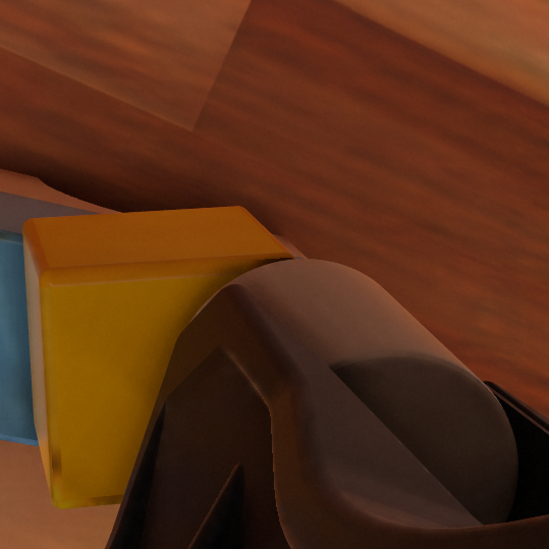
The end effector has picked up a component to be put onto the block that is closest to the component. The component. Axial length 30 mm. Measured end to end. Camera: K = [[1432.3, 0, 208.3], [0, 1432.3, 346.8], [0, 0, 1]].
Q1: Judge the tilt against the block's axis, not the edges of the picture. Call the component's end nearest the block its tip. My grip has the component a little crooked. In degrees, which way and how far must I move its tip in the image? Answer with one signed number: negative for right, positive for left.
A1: -2°
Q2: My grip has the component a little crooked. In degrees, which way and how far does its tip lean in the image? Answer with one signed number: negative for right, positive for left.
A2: 2°
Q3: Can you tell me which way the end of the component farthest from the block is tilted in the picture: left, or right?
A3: Right
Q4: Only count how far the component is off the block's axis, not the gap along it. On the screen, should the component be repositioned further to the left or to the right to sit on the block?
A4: It should be repositioned further to the left.
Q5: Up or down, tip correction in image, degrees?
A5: Down 3°
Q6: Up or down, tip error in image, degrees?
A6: Up 3°
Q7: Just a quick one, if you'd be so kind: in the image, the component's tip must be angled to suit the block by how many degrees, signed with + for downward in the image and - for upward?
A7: +3°
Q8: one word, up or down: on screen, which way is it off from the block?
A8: up
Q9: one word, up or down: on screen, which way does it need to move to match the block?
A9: down
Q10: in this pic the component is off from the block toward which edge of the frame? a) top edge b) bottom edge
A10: a
